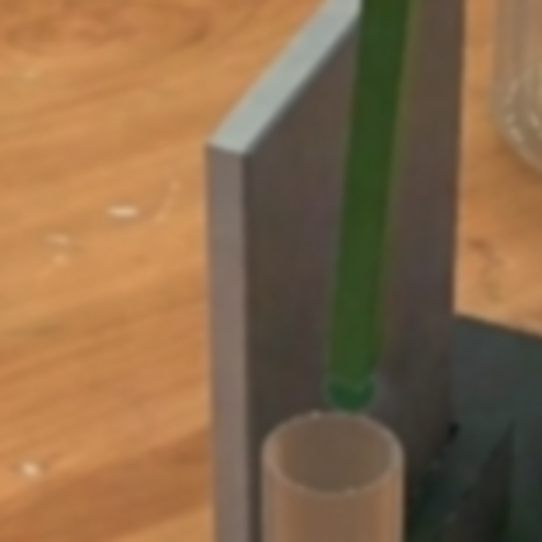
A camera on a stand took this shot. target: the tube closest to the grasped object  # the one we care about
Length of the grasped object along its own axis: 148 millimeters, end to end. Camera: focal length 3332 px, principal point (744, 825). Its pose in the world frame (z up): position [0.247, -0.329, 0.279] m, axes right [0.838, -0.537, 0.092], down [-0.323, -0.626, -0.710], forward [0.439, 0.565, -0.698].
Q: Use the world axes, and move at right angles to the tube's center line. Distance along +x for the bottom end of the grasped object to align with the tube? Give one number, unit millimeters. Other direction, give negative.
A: -2
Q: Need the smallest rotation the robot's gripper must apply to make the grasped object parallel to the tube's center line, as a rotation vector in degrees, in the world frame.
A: [-11, 2, 0]
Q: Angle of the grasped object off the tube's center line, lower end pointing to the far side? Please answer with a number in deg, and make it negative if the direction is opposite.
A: 11
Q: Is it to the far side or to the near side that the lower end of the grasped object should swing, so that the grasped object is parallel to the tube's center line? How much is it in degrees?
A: Near side, 11°
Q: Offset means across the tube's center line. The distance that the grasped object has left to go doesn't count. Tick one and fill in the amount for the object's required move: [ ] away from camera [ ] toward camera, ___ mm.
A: Toward camera, 2 mm
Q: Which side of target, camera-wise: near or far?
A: Far.
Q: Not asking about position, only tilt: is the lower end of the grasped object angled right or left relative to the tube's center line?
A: Left
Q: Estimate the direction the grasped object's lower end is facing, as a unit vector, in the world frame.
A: [0.03, 0.19, -0.98]
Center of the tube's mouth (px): (332, 452)
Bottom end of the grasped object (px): (348, 406)
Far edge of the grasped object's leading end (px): (349, 388)
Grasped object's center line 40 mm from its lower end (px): (384, 71)
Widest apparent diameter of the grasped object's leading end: 48 px
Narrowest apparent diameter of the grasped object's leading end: 36 px
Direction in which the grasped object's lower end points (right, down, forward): [-0.17, 0.57, 0.81]
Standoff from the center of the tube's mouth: 4 mm
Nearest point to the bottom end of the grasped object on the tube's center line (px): (332, 420)
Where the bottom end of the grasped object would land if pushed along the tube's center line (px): (348, 438)
